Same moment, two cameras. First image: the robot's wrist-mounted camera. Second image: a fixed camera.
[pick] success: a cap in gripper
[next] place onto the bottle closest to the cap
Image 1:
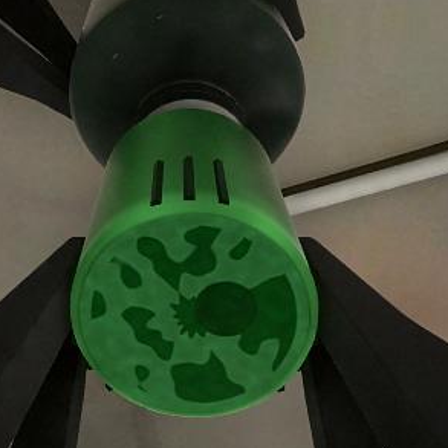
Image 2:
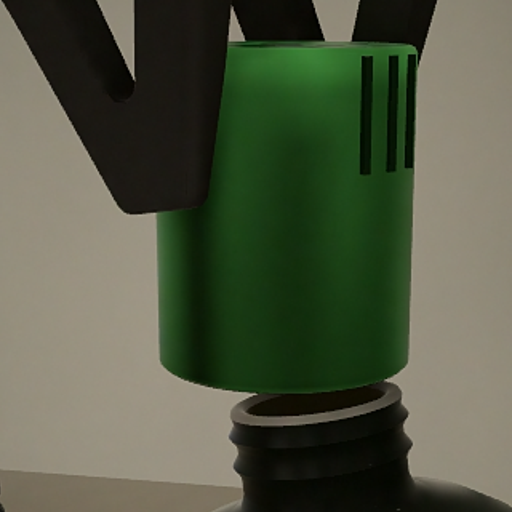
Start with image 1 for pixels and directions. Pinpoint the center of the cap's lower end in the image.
(188, 189)
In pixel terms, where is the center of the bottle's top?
(190, 153)
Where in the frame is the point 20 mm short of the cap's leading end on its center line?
(189, 234)
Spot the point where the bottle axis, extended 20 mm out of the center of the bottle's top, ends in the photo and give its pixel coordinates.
(193, 208)
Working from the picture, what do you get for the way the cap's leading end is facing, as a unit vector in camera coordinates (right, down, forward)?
[0.06, -0.27, 0.96]
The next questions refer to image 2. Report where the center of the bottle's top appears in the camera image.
(314, 396)
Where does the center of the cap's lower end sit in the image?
(284, 358)
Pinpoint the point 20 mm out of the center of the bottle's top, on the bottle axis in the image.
(296, 260)
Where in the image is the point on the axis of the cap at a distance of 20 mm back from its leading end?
(284, 224)
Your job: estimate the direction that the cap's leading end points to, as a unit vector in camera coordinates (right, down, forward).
[0.00, 0.96, 0.26]
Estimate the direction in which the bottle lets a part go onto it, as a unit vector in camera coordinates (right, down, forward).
[0.13, 0.98, 0.16]
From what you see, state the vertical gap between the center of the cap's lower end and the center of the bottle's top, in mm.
5
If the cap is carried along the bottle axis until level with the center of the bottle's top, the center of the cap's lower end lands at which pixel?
(289, 394)
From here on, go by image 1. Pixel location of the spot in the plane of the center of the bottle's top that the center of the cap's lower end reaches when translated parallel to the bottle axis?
(187, 175)
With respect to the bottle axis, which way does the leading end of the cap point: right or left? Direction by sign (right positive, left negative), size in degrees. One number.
0.5
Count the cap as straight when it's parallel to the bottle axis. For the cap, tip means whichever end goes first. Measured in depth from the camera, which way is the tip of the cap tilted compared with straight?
Away from the camera
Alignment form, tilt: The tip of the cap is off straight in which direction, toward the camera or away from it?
The tip is off straight by 9.7° away from the camera.
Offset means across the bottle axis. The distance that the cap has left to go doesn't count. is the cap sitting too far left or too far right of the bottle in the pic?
too far left
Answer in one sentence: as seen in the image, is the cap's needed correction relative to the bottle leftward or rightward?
Its needed correction is rightward.
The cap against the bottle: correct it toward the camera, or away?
toward the camera
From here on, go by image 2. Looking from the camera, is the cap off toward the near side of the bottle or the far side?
Far side
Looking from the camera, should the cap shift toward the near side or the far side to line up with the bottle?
Near side
